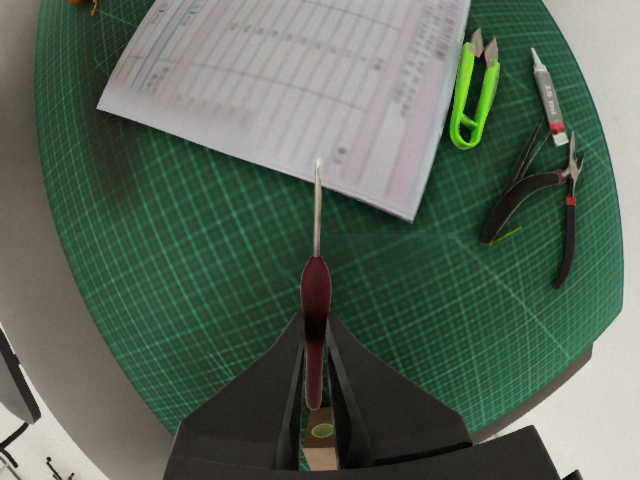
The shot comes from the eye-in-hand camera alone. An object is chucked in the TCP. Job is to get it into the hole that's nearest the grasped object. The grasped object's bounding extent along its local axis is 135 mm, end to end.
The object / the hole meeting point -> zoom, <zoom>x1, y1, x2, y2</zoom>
<zoom>270, 350, 370, 450</zoom>
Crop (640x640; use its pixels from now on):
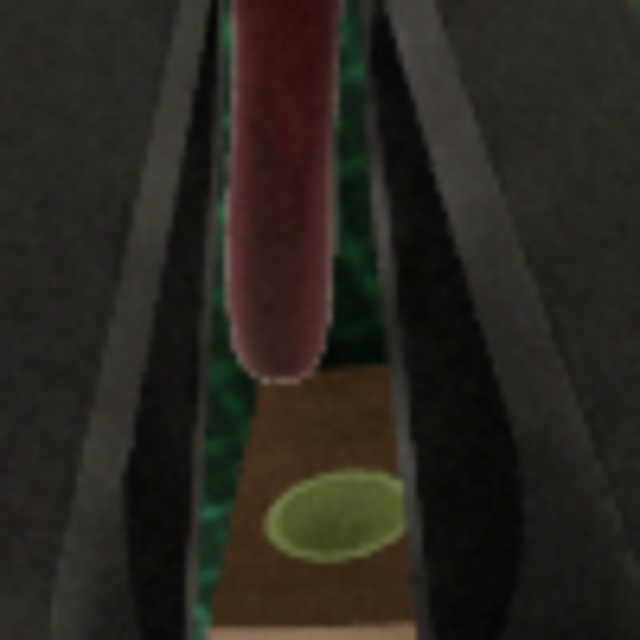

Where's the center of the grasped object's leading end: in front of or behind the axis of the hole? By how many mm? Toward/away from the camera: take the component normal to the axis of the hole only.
Behind, 4 mm

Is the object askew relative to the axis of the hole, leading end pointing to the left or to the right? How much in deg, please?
Left, 9°

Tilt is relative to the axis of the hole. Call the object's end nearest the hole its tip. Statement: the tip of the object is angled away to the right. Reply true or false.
false

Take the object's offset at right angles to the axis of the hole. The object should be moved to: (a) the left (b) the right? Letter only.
b

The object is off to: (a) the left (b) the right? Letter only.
a

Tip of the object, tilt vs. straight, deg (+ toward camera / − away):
-18°

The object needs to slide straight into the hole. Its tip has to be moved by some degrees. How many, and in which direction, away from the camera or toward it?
18 degrees, toward the camera.

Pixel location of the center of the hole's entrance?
x=341, y=514

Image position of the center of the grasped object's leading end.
x=279, y=366

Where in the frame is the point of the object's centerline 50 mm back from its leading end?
x=286, y=12

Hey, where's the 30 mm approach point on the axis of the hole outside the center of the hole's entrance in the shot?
x=276, y=293

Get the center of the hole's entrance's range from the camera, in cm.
18.0 cm

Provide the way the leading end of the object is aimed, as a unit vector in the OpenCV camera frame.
[-0.03, 0.91, 0.41]

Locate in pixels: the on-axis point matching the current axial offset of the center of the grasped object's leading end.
x=304, y=392

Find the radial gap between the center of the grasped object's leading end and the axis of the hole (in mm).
5 mm
